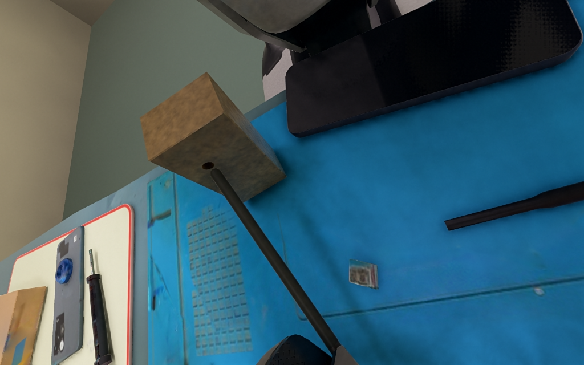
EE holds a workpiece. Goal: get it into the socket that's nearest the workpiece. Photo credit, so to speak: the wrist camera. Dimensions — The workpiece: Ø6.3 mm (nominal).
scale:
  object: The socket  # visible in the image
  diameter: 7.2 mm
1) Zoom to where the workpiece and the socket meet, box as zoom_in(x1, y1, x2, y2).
zoom_in(160, 110, 260, 210)
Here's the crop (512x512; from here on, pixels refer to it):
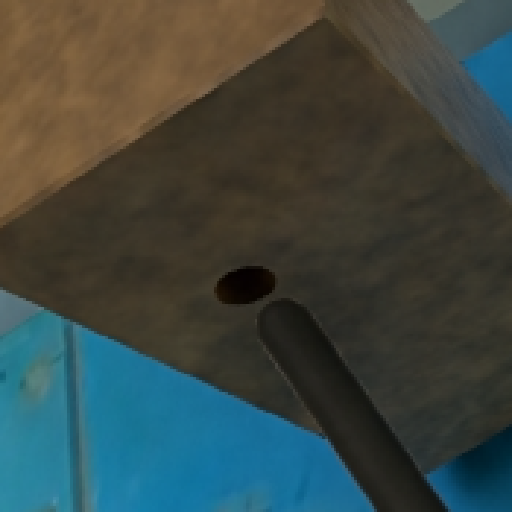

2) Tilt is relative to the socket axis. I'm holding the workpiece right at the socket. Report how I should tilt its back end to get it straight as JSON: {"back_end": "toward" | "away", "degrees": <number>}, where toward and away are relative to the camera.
{"back_end": "toward", "degrees": 8.9}

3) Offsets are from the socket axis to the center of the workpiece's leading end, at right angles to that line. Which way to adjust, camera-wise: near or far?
Far.

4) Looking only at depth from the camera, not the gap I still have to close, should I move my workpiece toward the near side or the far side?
Toward the far side.

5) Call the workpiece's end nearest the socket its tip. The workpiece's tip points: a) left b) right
a

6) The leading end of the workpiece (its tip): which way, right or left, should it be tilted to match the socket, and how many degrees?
Right, 13.7°
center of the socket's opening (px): [245, 286]
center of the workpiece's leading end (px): [271, 305]
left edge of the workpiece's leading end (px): [249, 316]
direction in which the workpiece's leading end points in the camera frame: [-0.60, -0.78, 0.21]
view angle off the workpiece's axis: 64.4 deg
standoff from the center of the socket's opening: 0.87 cm
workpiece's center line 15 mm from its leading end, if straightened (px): [309, 415]
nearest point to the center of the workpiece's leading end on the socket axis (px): [265, 344]
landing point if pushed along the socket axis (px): [250, 245]
